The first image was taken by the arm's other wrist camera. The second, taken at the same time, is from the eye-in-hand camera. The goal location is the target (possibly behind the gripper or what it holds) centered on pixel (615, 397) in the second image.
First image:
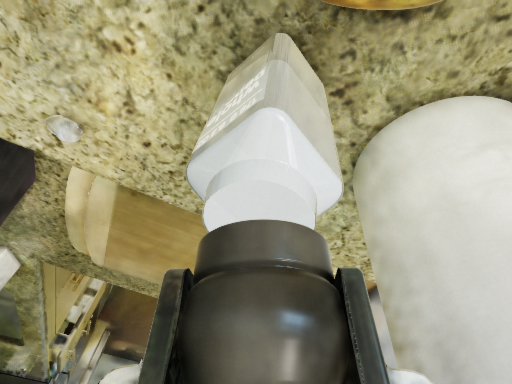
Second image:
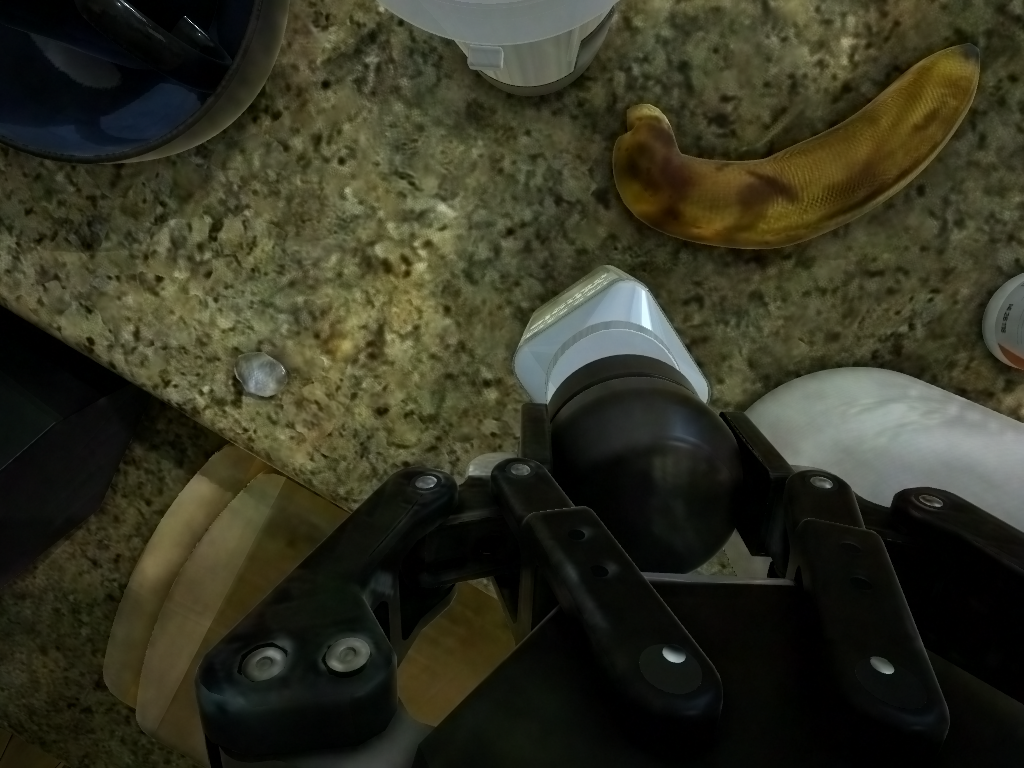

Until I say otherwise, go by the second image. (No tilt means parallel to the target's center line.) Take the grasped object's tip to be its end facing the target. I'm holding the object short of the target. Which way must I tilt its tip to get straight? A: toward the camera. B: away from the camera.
B
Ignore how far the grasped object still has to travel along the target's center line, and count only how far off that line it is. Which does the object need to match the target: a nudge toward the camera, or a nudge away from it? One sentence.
It needs a nudge toward the camera.
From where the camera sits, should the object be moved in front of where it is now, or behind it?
in front
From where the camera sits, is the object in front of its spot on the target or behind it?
behind
